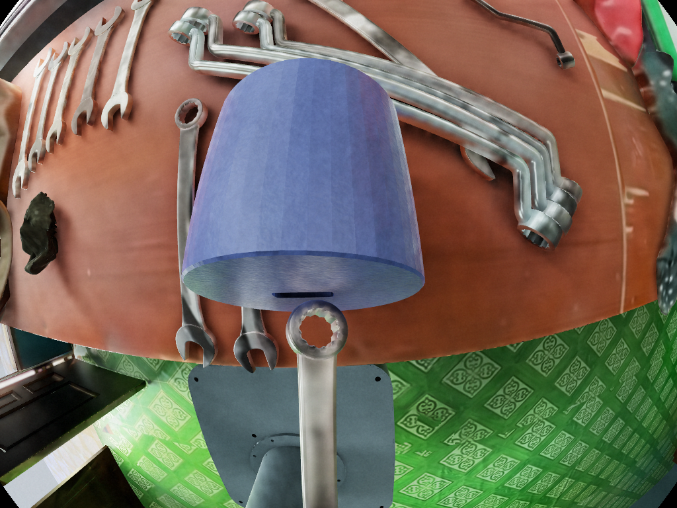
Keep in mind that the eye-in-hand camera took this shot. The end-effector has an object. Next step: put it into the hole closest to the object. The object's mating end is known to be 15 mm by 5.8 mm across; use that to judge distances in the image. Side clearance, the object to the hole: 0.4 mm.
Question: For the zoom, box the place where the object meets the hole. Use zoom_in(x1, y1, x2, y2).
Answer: zoom_in(170, 238, 440, 508)
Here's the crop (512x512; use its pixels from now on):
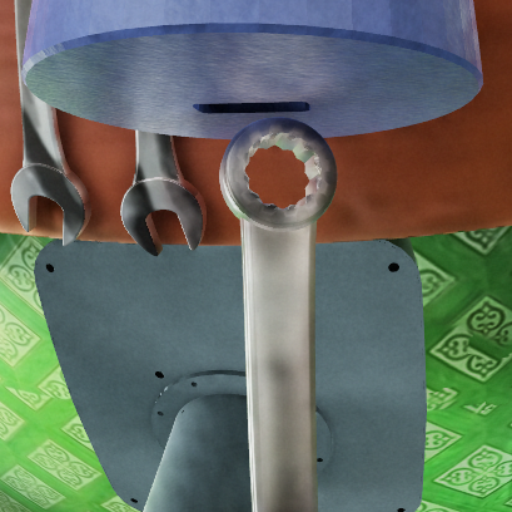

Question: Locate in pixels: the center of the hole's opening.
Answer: (251, 108)

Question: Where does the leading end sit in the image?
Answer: (278, 120)

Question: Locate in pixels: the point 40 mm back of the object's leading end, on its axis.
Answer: (283, 426)

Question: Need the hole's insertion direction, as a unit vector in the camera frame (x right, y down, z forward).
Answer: [-0.02, -0.94, 0.34]

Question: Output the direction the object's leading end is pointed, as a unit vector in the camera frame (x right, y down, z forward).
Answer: [-0.03, -0.89, 0.46]

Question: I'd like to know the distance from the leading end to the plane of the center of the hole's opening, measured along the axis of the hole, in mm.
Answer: 1.7 mm

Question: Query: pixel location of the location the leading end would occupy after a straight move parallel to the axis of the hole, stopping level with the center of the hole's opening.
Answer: (278, 107)

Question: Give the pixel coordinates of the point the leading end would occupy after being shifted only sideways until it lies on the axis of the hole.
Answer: (251, 120)

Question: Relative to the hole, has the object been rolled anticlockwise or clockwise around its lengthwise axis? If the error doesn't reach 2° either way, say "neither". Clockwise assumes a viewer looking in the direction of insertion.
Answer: clockwise

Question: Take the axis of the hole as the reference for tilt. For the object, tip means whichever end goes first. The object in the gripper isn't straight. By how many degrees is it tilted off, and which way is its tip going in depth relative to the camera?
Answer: 7°, tip away from the camera

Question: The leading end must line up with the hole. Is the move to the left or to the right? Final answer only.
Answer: left

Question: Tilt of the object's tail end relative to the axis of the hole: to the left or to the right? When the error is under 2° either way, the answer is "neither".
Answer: neither

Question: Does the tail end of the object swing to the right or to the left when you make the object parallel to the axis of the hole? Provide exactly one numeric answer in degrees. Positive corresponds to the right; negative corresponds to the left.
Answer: 0
